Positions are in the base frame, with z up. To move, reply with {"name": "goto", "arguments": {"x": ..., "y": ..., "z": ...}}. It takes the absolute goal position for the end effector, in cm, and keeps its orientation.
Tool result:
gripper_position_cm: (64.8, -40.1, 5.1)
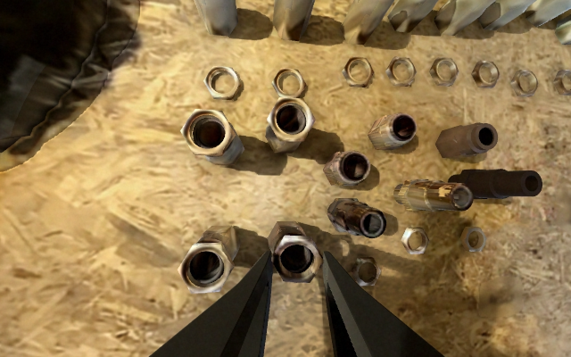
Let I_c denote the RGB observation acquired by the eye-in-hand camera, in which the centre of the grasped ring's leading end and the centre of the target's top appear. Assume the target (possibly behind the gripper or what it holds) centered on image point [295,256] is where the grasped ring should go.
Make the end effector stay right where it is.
{"name": "goto", "arguments": {"x": 64.8, "y": -40.1, "z": 5.1}}
